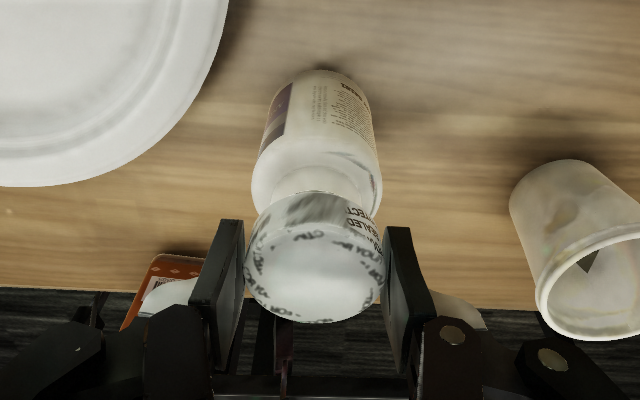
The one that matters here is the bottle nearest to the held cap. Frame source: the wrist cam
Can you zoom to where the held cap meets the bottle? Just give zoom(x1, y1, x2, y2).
zoom(230, 150, 400, 320)
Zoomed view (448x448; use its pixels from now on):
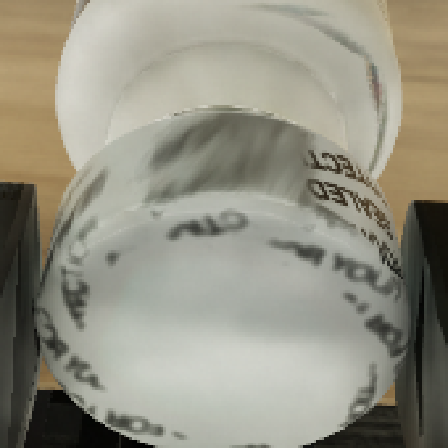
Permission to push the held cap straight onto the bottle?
Yes. It's lined up and straight, so guide it straight on.
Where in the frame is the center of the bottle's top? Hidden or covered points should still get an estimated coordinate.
x=224, y=214
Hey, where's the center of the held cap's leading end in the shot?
x=224, y=238
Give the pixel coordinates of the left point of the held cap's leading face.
x=57, y=232
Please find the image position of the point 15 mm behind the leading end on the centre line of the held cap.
x=221, y=333
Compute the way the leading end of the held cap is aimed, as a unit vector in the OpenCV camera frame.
[0.02, -0.59, 0.80]
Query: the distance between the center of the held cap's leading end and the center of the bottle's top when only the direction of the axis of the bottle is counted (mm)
4.1 mm
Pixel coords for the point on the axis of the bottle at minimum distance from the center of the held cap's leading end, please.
x=223, y=237
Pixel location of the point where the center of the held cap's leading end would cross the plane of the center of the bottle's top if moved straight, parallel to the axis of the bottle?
x=225, y=216
